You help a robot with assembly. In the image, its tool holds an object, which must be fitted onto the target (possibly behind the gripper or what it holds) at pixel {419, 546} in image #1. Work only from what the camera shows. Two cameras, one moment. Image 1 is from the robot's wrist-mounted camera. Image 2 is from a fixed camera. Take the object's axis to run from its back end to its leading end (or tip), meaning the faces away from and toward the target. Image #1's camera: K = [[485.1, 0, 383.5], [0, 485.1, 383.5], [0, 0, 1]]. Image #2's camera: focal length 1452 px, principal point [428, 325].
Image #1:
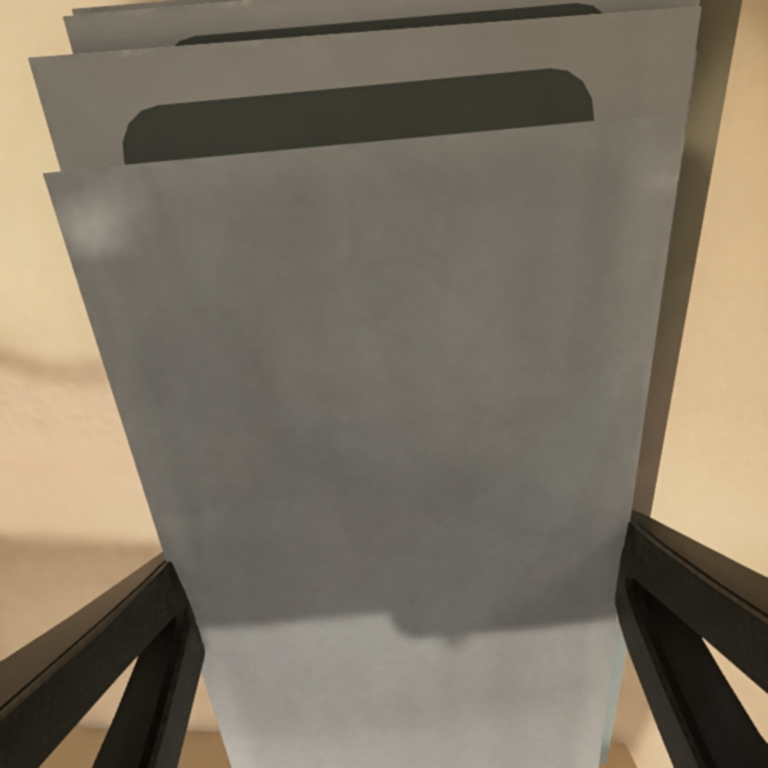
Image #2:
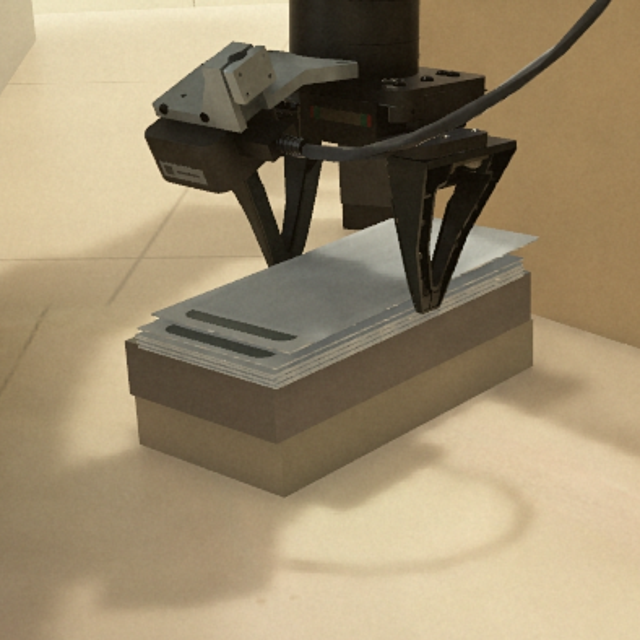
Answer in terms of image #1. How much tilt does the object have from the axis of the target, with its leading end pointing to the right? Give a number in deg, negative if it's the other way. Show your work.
Leading end at [405, 584]
10 mm back along its center line: [409, 627]
If it were straight, that would be at [409, 628]
The difference has a component of 0.3 px to the right
At about 5.8 px/mm, that's 0.3 / 5.8 = 0.1 mm
Its back end leans asin(0.1 / 10) = 1° that way, so its leading end points to the left
Final answer: -1
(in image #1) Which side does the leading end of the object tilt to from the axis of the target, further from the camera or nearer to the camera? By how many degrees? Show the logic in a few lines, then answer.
If it were straight, the object would be seen about 45° from end-on
It's seen about 44° from end-on
Its back end leans 45 - 44 = 1° nearer to the camera, so its leading end points further from the camera
Final answer: 1° further
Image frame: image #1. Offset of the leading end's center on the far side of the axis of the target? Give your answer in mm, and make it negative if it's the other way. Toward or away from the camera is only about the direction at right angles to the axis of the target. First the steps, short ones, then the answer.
Image #1: leading end at [405, 584], target at [419, 546]
Image #2: leading end at [355, 275], target at [344, 287]
Let g be the gap along the axis, d the offset away from image #1's camera, and s the offset to the right in image #1
s ≈ -3.6 mm
In image #1 it looks 6.5 mm out along the axis: 0.66 g + 0.75 d + 0.02 s = 6.5
In image #2 it looks 5.1 mm out along the axis: 0.95 g + 0.24 d + 0.2 s = 5.1
Solving: g = 5.0 mm, d = 4.3 mm
Final answer: 4.3
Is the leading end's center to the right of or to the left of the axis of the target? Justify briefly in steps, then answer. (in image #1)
Leading end at [405, 584], target at [419, 546]
Gap along the axis ≈ 5.1 mm
Pushed straight on, it lands at [403, 564]
Its miss has a component of 18.0 px to the left
Scale that way ≈ 5.01 px/mm
Offset = 18.0 / 5.01 = 3.6 mm
Final answer: left
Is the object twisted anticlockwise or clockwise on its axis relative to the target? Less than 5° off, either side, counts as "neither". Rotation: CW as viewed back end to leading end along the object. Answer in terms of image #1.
neither
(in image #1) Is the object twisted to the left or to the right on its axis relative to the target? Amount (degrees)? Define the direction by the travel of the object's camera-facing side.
0°
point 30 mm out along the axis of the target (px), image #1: [440, 694]
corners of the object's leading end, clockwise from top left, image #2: [151, 315], [406, 215], [537, 240], [289, 354]
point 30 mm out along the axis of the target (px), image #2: [341, 225]
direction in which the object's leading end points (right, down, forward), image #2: [0.04, 0.93, 0.36]
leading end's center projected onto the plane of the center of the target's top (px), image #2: [356, 286]
